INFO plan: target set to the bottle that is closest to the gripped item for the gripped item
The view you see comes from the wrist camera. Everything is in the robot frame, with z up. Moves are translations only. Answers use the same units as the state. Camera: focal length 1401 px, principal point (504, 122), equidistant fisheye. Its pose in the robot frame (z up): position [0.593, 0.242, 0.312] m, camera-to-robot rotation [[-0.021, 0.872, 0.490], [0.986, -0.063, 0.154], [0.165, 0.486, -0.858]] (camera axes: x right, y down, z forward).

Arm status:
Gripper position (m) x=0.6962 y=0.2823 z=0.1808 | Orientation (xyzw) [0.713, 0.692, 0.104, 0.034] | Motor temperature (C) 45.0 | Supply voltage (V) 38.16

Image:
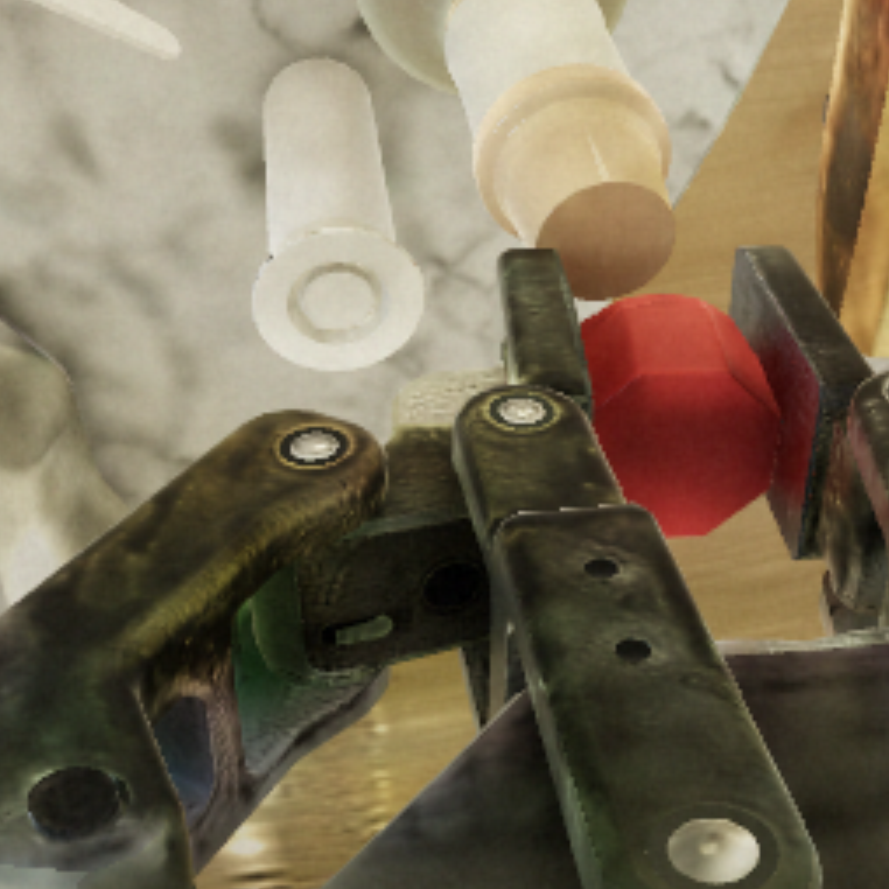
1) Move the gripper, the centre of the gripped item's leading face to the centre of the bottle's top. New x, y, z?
x=0.6881 y=0.2802 z=0.1643
